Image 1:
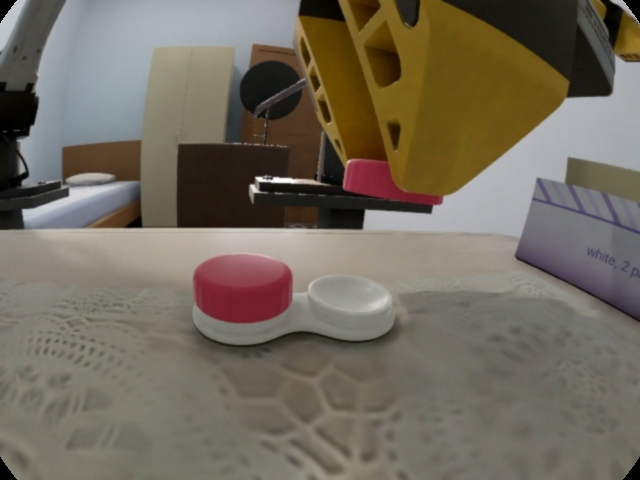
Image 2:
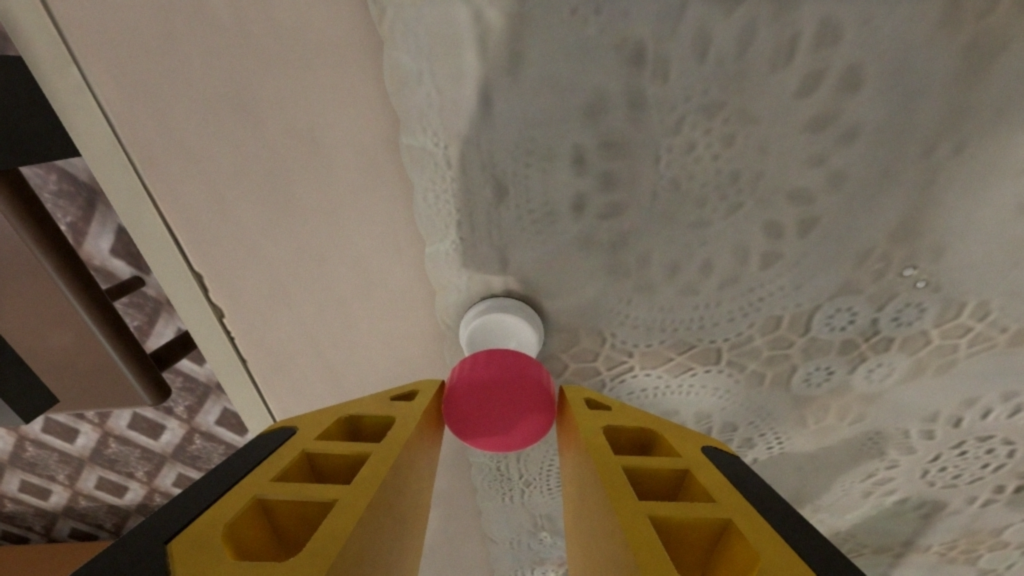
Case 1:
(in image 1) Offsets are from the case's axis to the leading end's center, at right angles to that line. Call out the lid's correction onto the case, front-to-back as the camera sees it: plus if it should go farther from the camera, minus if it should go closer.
-2 mm
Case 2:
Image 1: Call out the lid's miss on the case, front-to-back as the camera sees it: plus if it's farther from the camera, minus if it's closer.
+2 mm
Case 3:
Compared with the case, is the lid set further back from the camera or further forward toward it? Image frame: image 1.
Further back
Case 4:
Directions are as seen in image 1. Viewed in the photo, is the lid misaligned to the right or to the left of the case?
Right
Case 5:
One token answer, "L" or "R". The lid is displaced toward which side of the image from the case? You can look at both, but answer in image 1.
R
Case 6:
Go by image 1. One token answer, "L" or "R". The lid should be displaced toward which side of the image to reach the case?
L
